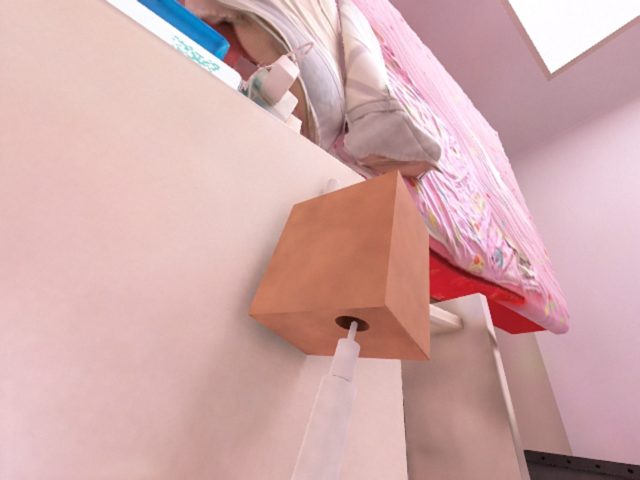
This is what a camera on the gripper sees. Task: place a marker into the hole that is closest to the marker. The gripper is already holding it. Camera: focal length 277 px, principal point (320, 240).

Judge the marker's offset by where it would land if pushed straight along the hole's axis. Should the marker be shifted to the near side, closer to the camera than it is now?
No

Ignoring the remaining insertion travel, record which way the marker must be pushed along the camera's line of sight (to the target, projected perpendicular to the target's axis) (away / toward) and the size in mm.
Away, 4.9 mm

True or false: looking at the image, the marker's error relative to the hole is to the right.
True

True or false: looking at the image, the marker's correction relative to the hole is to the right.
False

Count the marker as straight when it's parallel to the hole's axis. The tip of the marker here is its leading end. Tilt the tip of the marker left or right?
Left

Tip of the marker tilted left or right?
Right

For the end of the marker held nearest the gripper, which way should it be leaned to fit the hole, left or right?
right

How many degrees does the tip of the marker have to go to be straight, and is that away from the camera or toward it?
4.7°, toward the camera
